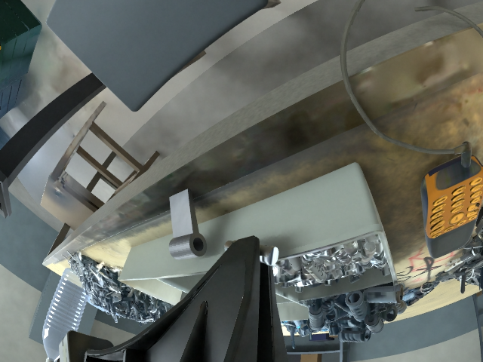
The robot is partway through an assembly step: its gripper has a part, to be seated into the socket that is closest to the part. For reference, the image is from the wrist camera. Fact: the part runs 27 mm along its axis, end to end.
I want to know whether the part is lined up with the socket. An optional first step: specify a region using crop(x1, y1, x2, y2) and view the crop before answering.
crop(140, 200, 280, 340)
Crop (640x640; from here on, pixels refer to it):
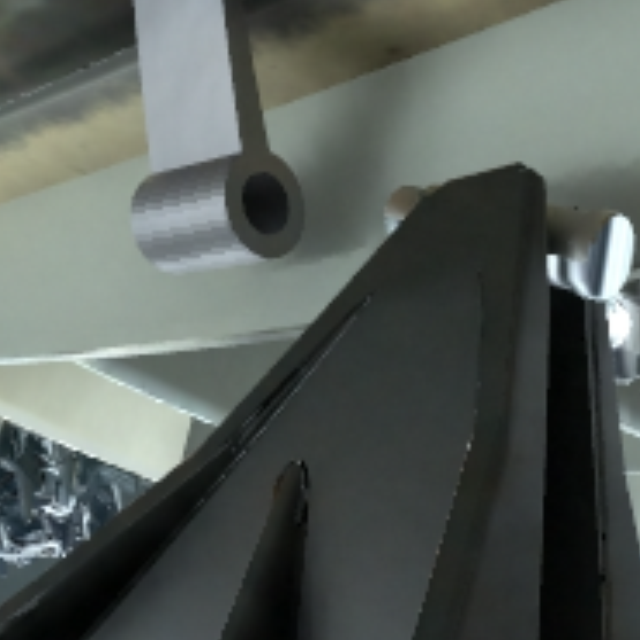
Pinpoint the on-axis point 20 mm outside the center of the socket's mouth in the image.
(383,178)
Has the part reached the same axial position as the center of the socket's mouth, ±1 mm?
No
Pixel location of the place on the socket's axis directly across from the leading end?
(428,168)
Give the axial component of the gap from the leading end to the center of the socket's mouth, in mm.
26.8
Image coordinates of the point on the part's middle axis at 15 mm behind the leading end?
(511,236)
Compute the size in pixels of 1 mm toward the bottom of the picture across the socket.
7.5
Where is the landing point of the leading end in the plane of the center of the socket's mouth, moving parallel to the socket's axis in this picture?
(235,243)
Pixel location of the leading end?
(401,212)
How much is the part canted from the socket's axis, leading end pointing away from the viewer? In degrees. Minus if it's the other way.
6.7
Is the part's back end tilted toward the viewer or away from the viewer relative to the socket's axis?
Toward
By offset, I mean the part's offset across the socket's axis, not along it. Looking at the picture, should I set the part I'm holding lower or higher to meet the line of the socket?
higher
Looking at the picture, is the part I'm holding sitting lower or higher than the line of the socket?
lower
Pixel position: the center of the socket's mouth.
(266,203)
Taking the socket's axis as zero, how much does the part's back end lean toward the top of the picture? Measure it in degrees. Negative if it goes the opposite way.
-18.3
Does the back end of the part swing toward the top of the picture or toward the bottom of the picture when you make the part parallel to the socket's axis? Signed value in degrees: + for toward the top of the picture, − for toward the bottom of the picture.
18.3
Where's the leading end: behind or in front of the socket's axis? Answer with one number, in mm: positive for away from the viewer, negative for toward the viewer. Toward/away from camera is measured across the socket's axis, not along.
-7.0
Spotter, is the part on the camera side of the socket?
Yes
